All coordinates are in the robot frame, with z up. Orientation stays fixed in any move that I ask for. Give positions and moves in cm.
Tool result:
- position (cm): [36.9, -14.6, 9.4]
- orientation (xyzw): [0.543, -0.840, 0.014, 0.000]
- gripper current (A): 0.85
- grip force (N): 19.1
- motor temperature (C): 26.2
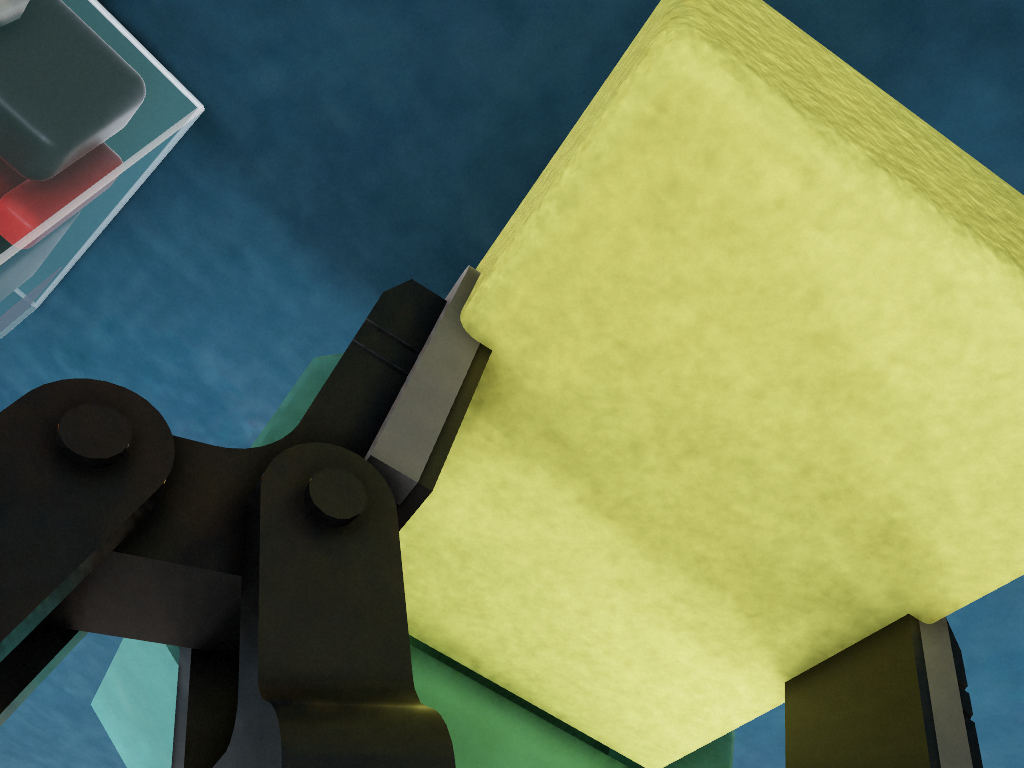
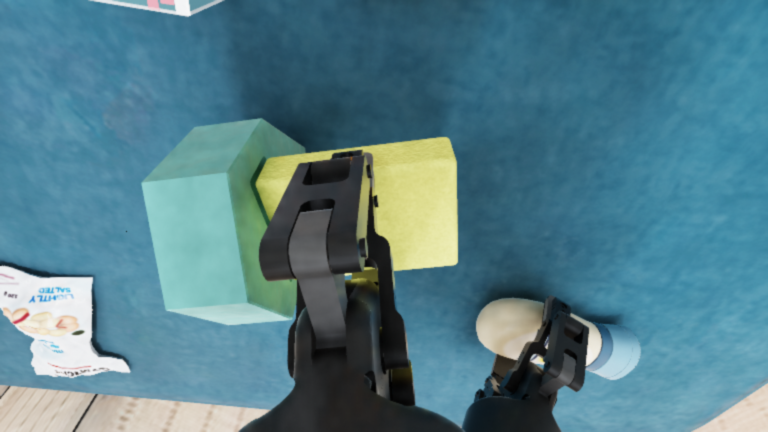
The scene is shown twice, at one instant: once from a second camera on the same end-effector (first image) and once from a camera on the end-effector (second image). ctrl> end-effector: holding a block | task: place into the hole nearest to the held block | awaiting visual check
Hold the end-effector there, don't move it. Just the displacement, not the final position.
[0.0, 0.0, 0.0]
